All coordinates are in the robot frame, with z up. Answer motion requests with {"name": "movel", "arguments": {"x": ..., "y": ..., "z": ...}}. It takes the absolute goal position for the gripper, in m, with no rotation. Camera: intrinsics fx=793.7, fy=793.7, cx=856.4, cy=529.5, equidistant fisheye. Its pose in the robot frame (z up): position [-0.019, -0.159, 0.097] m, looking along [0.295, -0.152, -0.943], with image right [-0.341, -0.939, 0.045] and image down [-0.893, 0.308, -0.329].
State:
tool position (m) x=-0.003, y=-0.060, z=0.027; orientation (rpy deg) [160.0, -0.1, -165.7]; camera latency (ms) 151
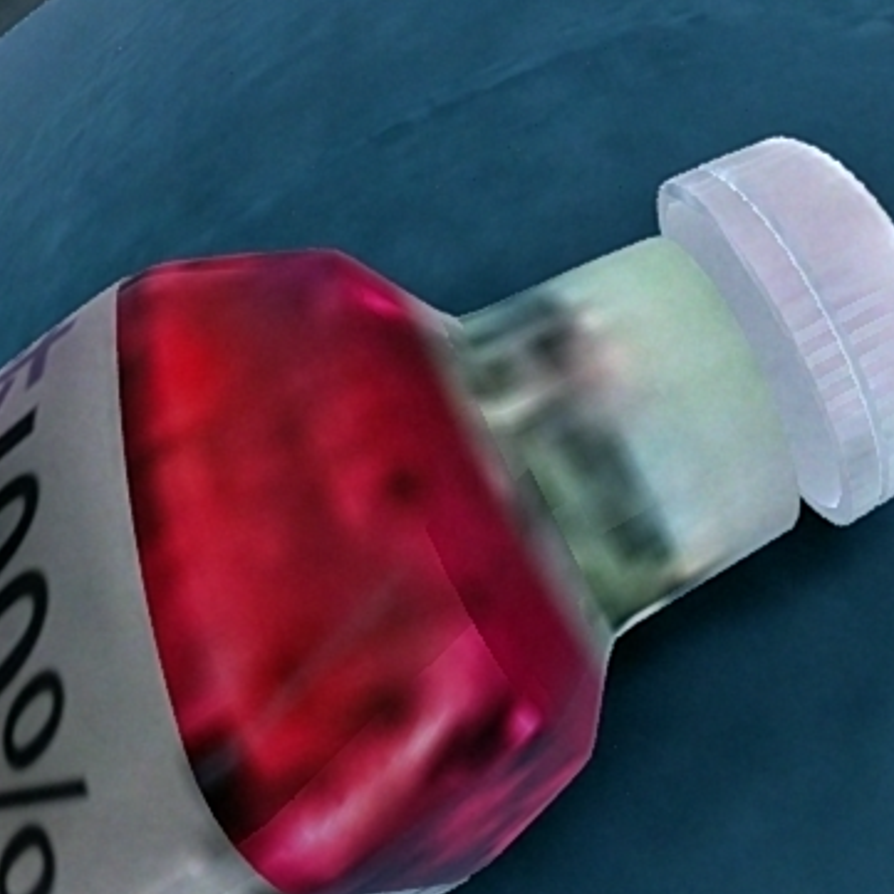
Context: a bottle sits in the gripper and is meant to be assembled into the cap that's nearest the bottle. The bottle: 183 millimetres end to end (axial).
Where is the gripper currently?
x=-0.003, y=-0.060, z=0.027
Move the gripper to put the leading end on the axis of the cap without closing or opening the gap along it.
{"name": "movel", "arguments": {"x": -0.003, "y": -0.060, "z": 0.029}}
